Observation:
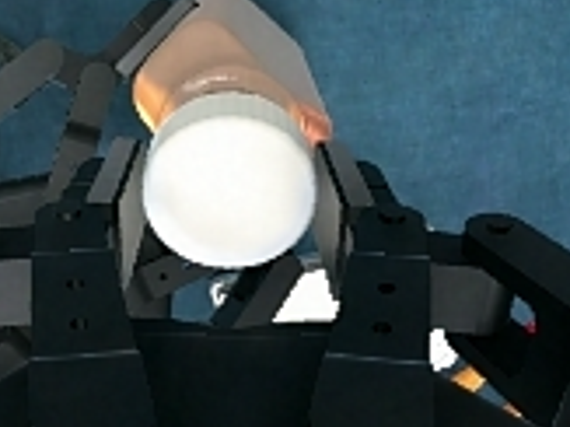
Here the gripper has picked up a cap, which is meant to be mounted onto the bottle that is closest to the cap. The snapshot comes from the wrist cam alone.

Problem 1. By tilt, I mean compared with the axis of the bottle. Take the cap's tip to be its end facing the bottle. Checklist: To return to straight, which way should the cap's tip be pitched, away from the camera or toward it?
The tip should be pitched 8° away from the camera.

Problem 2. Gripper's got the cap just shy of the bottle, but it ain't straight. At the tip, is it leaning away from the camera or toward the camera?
Toward

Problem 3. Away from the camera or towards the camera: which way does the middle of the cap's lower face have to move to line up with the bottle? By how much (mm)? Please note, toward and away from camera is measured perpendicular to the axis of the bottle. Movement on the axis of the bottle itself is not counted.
0.2 mm towards
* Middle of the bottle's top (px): (230, 152)
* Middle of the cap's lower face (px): (230, 167)
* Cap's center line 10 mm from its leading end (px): (229, 188)
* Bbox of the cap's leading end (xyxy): [147, 91, 311, 234]
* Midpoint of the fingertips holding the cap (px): (229, 187)
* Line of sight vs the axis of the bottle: 20°

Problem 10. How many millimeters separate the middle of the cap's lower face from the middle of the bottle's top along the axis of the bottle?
Hard to tell from this far: about 5 to 23 mm. A closer look would help.
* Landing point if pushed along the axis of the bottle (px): (231, 153)
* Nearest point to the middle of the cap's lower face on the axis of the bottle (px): (228, 166)
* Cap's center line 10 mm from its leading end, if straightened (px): (229, 182)
